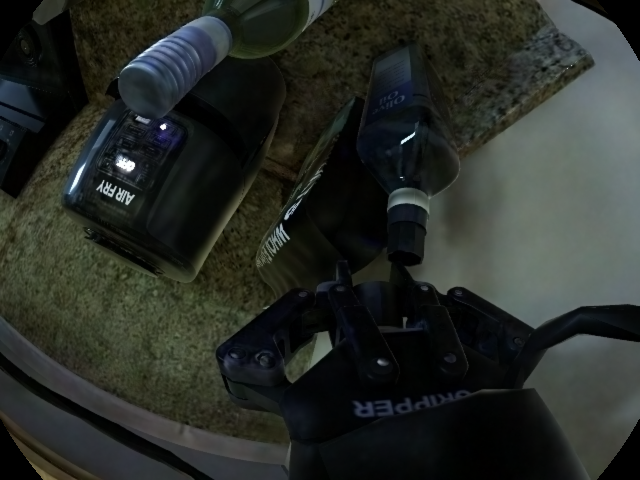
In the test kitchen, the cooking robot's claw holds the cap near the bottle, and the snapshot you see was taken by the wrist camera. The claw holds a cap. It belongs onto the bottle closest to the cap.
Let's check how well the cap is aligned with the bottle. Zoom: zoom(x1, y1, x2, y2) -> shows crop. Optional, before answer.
zoom(290, 230, 430, 370)
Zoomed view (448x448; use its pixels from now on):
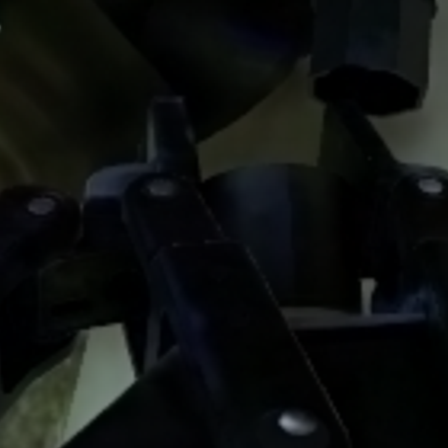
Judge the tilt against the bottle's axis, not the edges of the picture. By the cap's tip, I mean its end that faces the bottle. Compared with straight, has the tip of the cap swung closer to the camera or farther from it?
farther
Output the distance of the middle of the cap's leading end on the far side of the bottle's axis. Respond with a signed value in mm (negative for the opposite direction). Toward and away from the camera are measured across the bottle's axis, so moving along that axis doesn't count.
-5.8
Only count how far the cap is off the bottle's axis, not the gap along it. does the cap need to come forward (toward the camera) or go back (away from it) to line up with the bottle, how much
back, 5.8 mm
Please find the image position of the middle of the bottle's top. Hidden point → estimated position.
x=366, y=93
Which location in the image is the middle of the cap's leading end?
x=268, y=199
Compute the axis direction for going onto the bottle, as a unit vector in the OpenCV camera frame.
[0.23, -0.87, 0.43]
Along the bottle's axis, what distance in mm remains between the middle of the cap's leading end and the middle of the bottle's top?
27.2 mm
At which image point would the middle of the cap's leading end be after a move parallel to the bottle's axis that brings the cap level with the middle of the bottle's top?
x=287, y=72
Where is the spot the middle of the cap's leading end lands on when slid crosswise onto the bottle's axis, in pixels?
x=352, y=218
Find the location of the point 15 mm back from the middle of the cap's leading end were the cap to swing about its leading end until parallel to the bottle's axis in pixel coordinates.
x=255, y=275
